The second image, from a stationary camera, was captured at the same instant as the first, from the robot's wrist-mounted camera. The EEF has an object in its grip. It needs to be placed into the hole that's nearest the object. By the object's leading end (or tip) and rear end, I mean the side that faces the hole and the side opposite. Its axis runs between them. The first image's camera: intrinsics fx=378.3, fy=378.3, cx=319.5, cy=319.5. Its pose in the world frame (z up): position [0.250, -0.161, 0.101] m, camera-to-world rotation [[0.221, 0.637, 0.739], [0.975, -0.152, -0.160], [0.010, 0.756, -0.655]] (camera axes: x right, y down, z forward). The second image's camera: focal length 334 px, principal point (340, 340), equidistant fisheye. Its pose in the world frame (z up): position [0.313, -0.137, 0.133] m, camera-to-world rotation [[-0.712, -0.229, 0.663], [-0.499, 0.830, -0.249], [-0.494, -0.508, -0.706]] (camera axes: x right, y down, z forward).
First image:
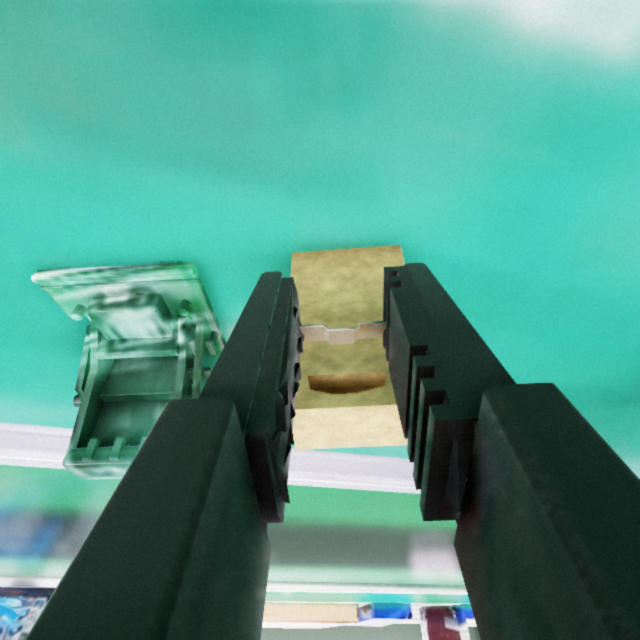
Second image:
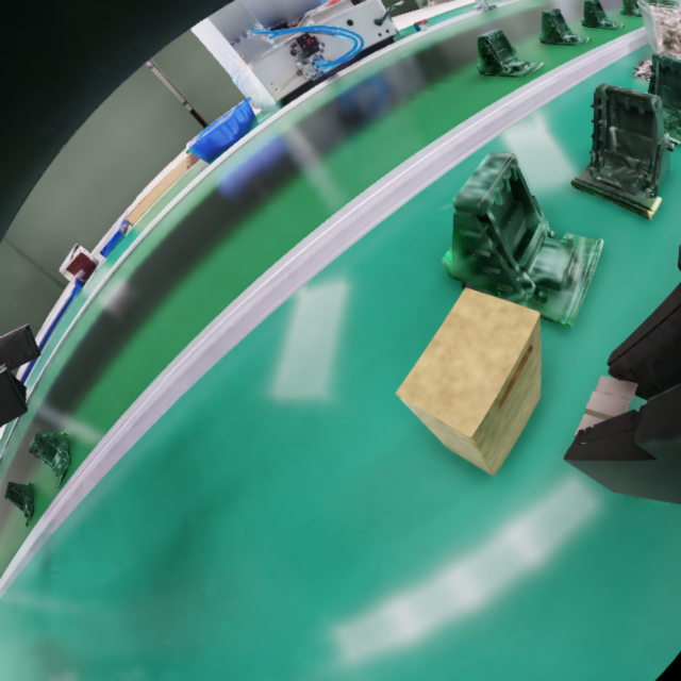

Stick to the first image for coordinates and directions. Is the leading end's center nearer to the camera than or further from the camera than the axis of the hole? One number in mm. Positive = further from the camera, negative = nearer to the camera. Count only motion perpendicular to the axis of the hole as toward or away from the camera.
-1.7
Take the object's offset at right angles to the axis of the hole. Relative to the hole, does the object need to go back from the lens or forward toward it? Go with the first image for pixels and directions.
Back from the lens, 1.7 mm.
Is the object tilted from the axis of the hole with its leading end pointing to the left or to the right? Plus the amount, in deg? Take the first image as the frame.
1° left
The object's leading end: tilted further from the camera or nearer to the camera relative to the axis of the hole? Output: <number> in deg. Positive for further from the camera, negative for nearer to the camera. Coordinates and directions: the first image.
23
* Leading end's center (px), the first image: (345, 336)
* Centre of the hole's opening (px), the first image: (347, 383)
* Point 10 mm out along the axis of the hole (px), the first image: (346, 360)
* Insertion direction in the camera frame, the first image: [0.08, 0.65, 0.75]
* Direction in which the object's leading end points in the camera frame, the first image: [0.06, 0.30, 0.95]
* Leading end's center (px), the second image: (589, 405)
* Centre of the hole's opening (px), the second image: (516, 374)
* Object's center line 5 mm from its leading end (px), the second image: (606, 410)
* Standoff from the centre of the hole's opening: 20.9 mm
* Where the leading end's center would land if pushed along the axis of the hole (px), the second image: (516, 371)
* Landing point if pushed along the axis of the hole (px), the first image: (348, 389)
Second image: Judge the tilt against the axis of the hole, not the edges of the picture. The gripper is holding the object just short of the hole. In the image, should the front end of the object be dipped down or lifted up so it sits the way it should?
up
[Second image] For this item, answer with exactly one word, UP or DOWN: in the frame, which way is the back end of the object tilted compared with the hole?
UP
